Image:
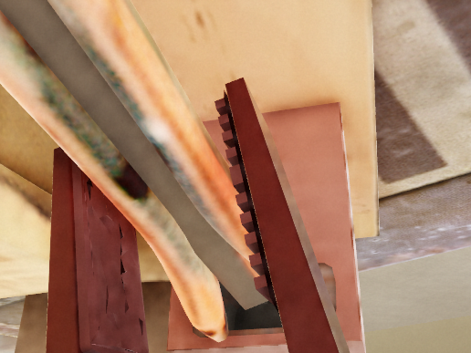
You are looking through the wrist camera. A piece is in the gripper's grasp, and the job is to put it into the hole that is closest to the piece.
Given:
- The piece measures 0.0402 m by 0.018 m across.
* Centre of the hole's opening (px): (262, 300)
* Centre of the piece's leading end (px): (259, 298)
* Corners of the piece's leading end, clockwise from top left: (202, 296), (304, 254), (322, 300), (213, 344)
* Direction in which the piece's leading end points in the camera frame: [0.29, 0.54, 0.79]
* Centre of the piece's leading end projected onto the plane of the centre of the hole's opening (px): (261, 300)
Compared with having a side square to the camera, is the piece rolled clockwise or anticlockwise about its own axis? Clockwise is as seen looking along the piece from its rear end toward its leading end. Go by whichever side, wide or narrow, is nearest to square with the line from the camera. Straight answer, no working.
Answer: Clockwise
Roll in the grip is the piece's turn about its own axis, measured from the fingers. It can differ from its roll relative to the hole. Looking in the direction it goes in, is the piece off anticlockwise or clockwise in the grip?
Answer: anticlockwise
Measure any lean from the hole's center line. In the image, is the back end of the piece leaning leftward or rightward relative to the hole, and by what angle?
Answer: Leftward, 5°
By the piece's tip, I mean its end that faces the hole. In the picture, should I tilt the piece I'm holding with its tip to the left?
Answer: Yes
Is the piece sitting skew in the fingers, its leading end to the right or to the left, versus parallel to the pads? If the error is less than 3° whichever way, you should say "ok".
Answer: ok
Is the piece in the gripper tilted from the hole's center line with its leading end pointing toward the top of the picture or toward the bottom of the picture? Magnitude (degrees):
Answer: Down, 8°
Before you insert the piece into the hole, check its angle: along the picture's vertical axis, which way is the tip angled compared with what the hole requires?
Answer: Down
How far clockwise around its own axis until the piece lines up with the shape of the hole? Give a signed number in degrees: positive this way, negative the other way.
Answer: +18
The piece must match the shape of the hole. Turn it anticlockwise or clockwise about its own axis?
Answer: Clockwise
